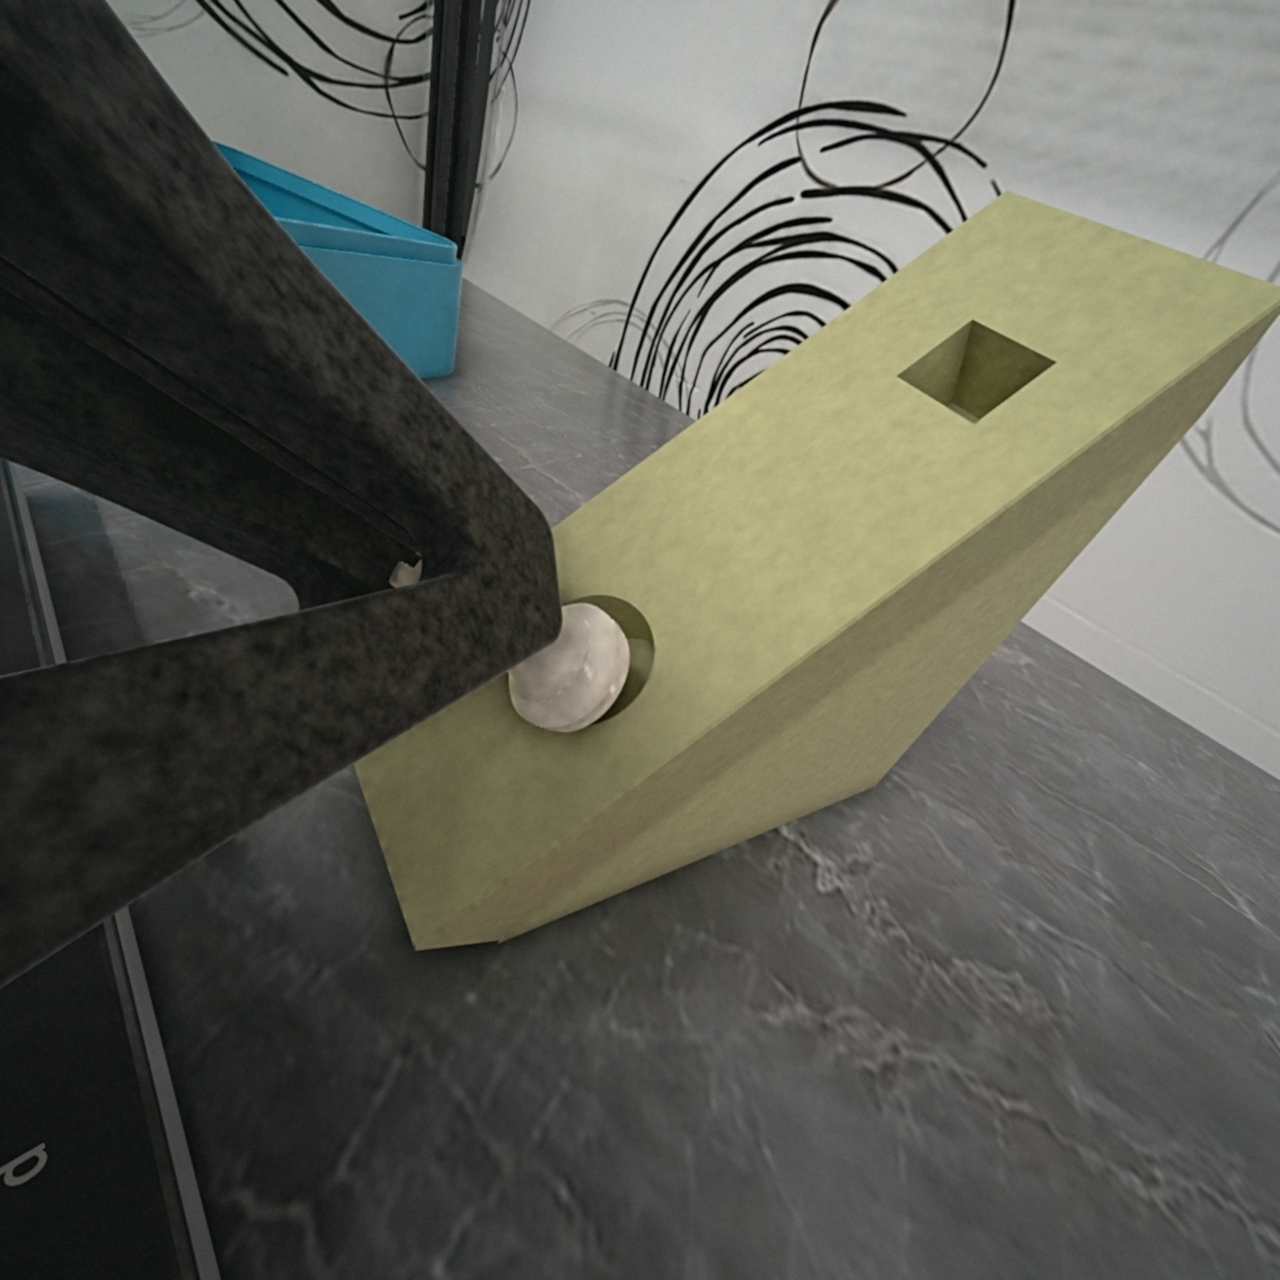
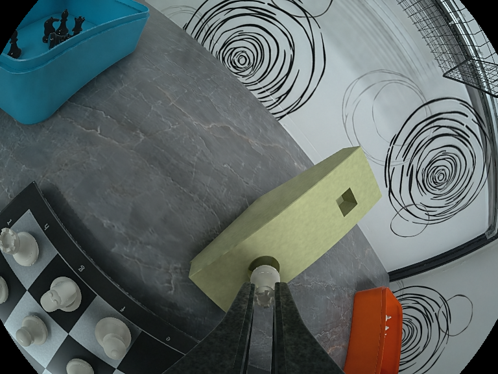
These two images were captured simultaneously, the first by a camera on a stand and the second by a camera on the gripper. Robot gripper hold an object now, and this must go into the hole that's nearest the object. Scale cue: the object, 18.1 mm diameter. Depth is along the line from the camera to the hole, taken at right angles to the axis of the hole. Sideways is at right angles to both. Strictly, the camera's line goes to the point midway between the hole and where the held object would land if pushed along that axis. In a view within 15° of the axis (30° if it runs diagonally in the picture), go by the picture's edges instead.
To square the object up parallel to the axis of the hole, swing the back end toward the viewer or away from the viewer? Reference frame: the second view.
Away
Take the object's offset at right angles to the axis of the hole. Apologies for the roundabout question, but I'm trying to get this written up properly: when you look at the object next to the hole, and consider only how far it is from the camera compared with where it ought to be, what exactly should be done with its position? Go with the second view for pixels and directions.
Move it closer to the camera
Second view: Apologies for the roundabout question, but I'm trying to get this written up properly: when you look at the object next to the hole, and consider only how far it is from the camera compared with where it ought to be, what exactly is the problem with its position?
It's too far from the camera
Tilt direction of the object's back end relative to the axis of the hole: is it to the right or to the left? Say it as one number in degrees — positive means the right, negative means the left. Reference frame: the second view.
-12
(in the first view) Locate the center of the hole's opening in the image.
[586, 657]
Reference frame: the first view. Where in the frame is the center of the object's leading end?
[580, 674]
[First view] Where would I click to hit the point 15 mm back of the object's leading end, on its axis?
[505, 626]
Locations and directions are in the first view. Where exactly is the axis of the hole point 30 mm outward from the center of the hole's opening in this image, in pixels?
[476, 548]
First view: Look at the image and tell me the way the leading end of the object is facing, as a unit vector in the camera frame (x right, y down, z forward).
[0.54, 0.44, 0.72]
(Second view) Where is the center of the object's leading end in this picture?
[265, 277]
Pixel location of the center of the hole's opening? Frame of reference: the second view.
[263, 270]
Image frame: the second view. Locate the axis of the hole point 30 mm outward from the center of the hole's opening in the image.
[278, 297]
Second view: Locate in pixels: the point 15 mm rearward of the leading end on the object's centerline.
[264, 288]
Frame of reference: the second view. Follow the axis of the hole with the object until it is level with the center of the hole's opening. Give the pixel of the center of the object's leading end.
[264, 275]
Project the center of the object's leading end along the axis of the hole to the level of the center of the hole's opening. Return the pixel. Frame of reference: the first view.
[586, 680]
